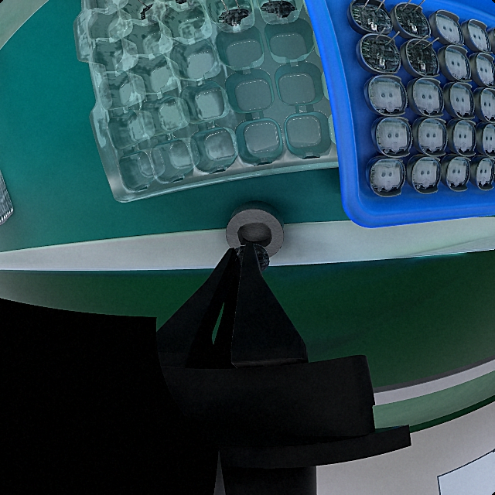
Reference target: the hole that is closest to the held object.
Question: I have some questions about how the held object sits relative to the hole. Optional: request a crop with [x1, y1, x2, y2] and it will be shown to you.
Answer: [200, 190, 310, 300]
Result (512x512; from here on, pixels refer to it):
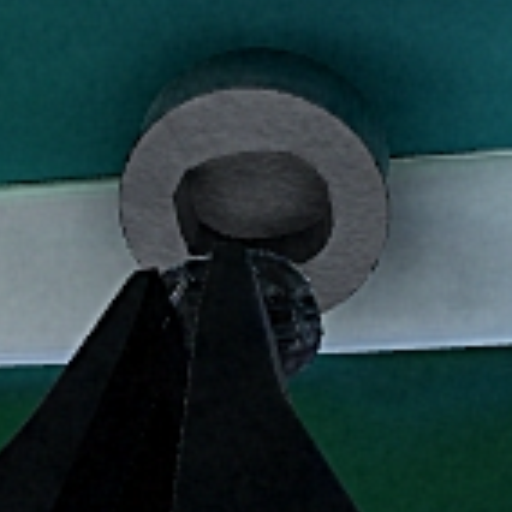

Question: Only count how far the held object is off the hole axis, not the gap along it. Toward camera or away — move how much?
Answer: 3.5 mm away from the camera.

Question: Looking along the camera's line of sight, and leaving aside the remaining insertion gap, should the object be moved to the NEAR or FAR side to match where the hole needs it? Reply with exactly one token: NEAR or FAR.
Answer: FAR

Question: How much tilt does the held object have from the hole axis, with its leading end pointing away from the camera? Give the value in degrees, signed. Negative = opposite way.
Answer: 7

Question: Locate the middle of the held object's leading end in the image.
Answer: [230, 323]

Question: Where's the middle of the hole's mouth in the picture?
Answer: [252, 214]

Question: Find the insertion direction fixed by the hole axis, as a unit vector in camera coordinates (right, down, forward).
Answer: [0.12, -0.51, 0.85]

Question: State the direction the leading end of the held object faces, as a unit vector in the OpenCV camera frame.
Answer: [0.10, -0.40, 0.91]

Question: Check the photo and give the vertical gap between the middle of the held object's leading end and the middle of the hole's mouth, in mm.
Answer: 37.8 mm

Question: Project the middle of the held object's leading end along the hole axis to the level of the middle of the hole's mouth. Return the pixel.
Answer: [257, 196]
